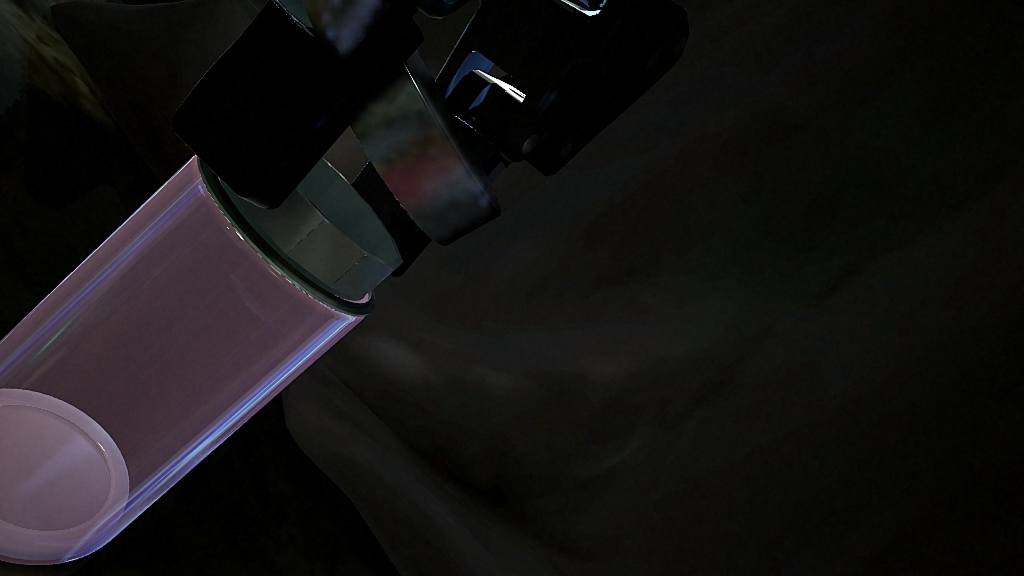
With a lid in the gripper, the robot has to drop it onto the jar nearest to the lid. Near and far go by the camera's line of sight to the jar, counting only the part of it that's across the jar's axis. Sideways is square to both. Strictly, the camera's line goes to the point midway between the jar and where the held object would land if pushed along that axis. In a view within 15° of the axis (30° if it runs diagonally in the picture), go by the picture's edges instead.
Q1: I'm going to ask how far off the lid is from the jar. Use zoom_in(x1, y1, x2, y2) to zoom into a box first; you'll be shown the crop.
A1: zoom_in(160, 0, 590, 430)
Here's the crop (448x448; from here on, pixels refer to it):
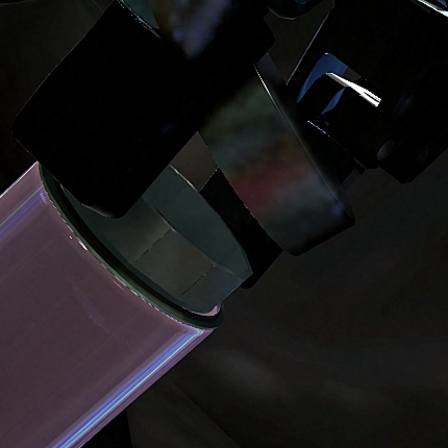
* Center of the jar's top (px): (182, 202)
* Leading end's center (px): (238, 152)
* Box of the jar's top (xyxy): [100, 123, 251, 279]
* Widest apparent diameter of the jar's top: 212 px
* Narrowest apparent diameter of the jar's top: 45 px
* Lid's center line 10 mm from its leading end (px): (285, 124)
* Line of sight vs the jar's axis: 77°
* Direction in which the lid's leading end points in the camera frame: [-0.87, 0.48, 0.12]
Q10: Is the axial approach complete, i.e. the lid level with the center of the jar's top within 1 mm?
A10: No
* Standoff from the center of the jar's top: 14 mm
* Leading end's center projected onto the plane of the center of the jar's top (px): (182, 203)
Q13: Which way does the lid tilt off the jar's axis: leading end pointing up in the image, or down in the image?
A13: Up
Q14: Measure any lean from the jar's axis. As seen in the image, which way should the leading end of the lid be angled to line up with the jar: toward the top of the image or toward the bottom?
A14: bottom
